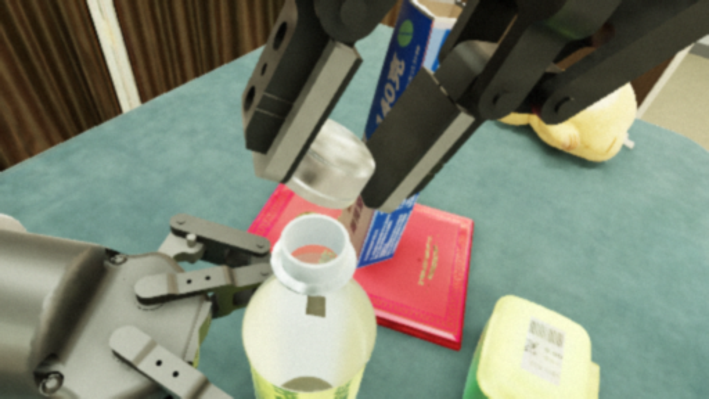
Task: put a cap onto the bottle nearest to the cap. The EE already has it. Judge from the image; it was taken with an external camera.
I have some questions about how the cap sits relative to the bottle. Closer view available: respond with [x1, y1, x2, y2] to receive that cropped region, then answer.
[180, 60, 420, 300]
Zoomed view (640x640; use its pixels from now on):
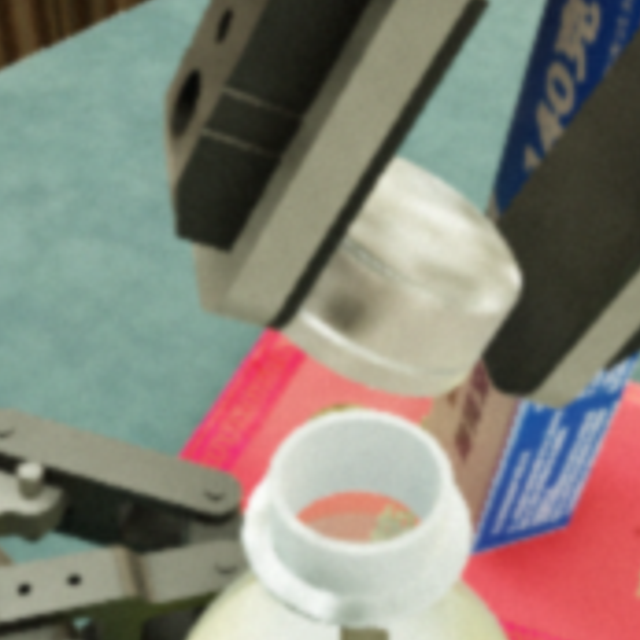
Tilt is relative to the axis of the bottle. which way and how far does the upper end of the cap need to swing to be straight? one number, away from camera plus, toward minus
-9.2°
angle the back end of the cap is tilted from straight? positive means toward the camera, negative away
-9.2°
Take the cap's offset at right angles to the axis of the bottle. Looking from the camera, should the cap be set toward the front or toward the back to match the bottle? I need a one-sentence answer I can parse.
It should be set toward the back.
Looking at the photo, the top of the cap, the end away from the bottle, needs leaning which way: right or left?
left
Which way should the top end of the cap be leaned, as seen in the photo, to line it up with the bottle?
Left
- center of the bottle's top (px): (361, 476)
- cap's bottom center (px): (358, 305)
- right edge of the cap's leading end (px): (468, 357)
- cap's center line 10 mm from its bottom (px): (403, 235)
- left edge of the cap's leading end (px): (238, 248)
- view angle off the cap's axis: 60.3 degrees
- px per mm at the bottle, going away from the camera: 5.8
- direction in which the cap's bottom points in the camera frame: [-0.52, 0.70, 0.49]
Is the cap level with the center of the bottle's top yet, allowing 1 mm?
no
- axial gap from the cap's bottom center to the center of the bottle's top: 35.1 mm
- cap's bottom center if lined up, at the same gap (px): (376, 278)
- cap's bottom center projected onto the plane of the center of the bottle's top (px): (346, 503)
